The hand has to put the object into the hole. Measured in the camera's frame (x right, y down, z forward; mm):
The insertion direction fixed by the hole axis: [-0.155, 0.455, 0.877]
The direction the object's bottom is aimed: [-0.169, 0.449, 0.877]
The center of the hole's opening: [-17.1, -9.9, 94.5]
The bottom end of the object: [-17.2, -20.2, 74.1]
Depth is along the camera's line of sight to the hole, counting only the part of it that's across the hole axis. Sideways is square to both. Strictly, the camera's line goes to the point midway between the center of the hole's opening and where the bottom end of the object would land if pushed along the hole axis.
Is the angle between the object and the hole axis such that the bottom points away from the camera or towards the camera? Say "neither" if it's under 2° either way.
neither
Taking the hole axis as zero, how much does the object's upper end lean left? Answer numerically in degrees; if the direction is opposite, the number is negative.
-1
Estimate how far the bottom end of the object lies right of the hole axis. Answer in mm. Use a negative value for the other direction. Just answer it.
-3.6
